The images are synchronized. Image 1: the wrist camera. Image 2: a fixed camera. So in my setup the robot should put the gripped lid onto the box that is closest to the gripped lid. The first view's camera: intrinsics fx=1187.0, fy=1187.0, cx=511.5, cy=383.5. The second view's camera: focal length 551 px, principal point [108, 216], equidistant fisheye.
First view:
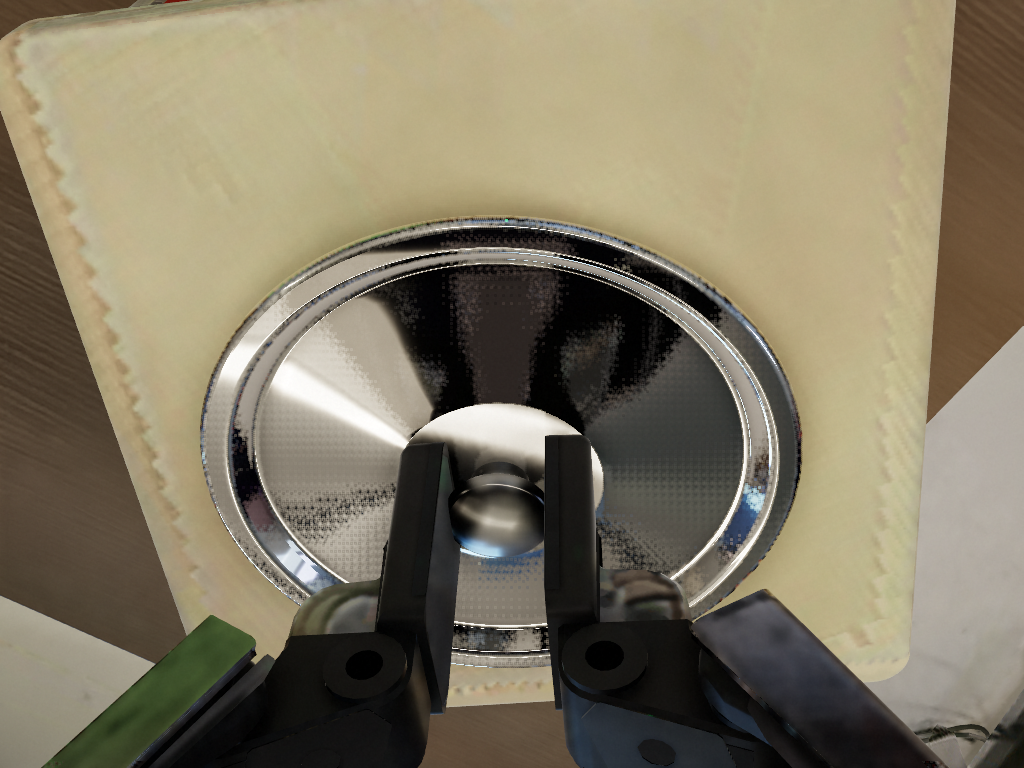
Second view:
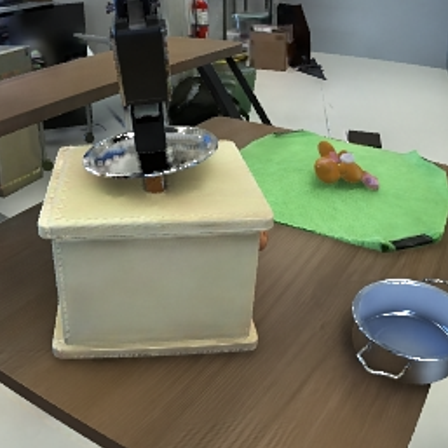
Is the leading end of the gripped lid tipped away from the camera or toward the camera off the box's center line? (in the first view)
toward

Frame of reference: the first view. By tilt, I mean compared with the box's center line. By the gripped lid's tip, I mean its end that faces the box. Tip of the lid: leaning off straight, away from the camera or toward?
Toward

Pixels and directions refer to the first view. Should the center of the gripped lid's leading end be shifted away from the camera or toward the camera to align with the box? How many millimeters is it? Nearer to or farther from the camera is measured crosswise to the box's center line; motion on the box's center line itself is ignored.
0 mm

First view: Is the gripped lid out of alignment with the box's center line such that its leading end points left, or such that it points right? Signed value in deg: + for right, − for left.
-1

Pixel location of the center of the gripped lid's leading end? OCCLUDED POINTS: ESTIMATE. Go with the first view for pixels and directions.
[500, 465]

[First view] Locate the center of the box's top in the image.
[509, 408]

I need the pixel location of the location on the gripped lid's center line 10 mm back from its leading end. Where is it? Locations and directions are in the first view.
[498, 507]

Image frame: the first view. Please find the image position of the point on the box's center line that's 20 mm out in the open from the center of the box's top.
[505, 473]

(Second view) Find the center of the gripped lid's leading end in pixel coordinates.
[150, 152]

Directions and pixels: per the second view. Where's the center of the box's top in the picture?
[151, 175]

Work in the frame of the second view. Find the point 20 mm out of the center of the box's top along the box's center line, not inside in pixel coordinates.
[150, 150]

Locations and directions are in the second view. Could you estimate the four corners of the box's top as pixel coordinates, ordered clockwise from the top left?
[59, 146], [233, 139], [276, 217], [35, 226]

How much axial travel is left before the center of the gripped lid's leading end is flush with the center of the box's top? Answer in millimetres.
17 mm

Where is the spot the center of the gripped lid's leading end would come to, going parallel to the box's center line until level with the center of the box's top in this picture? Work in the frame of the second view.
[150, 175]

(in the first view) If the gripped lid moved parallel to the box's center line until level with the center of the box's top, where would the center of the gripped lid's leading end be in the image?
[505, 409]
